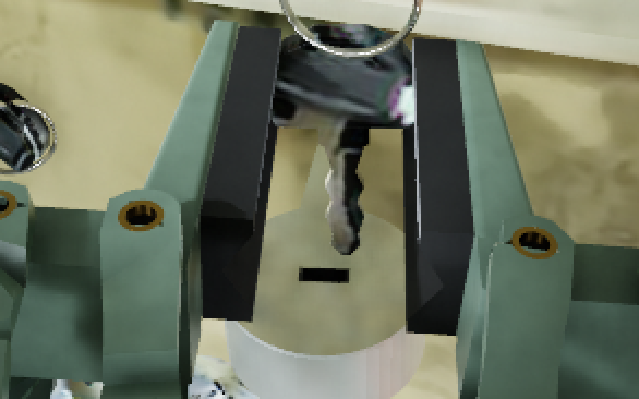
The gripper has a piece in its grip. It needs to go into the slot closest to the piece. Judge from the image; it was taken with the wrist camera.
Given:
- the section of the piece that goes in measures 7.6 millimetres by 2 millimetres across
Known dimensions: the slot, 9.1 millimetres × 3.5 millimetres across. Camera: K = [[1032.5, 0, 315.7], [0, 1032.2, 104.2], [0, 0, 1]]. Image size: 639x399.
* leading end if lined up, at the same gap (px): [323, 260]
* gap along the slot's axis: 4.3 mm
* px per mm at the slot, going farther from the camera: 3.5
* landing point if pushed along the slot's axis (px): [346, 266]

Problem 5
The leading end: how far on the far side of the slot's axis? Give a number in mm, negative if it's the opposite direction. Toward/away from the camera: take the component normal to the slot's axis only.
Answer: +2.4

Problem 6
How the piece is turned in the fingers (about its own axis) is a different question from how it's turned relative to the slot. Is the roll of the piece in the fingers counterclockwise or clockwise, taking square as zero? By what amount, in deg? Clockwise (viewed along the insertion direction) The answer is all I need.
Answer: 0°
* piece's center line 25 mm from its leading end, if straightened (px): [345, 158]
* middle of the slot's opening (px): [324, 275]
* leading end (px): [346, 251]
